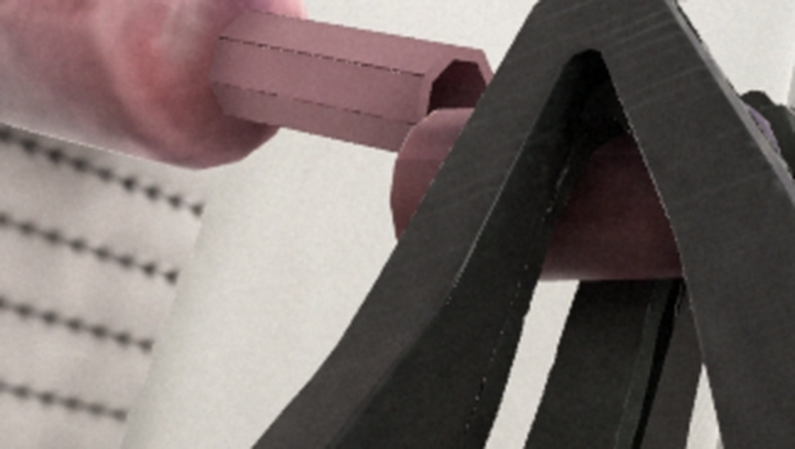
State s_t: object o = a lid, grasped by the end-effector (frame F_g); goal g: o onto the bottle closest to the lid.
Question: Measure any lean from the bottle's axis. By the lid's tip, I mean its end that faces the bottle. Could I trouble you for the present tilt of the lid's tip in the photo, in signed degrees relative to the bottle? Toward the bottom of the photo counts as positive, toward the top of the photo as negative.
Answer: +11°

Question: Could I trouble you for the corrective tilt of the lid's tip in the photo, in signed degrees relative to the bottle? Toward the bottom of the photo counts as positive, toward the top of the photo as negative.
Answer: -11°

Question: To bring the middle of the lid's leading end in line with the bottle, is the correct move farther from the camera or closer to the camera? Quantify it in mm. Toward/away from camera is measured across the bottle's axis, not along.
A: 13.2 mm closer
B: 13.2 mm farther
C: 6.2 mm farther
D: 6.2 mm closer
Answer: C

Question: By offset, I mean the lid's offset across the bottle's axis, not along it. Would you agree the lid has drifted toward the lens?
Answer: Yes

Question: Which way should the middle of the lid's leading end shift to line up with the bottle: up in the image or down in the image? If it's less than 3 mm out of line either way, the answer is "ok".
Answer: Up

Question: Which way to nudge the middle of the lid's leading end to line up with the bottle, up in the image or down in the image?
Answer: Up

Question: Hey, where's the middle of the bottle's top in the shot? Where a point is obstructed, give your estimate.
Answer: (458, 104)

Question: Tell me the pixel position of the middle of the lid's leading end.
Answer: (442, 195)

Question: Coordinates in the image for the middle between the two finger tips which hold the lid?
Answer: (658, 66)

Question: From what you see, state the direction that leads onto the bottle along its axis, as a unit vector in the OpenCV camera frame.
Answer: [-0.82, -0.12, 0.56]

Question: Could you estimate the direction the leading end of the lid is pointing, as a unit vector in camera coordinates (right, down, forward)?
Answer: [-0.84, 0.07, 0.54]

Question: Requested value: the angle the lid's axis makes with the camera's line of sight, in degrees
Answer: 49 degrees

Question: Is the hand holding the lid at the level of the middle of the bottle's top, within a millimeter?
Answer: No

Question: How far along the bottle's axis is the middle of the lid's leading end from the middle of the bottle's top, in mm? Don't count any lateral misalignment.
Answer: 5.9 mm

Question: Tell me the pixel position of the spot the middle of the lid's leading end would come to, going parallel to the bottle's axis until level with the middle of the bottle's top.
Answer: (396, 185)
